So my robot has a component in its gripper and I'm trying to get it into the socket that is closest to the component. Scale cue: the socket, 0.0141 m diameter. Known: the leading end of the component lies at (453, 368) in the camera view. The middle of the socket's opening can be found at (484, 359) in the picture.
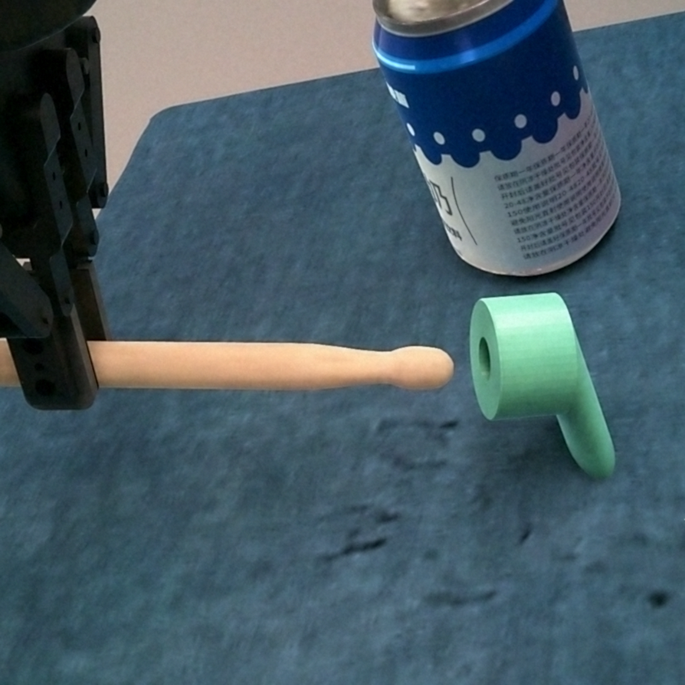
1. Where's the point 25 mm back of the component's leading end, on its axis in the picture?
(371, 367)
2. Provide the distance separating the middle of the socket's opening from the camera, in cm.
43.4 cm
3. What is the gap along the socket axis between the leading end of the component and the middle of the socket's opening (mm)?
9.5
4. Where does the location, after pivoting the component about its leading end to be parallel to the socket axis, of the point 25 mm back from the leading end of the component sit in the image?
(372, 375)
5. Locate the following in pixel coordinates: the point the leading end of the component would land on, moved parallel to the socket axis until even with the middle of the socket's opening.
(483, 365)
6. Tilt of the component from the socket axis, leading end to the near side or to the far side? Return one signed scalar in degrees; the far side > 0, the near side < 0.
-15
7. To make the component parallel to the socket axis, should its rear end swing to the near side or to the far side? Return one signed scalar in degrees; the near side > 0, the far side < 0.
+15
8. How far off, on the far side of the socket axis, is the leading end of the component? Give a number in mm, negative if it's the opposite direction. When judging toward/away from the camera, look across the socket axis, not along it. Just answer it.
+2.0
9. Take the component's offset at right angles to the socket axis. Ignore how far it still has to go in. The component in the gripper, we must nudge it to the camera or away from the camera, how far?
To the camera, 2.0 mm.
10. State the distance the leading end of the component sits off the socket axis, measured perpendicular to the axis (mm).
2.7
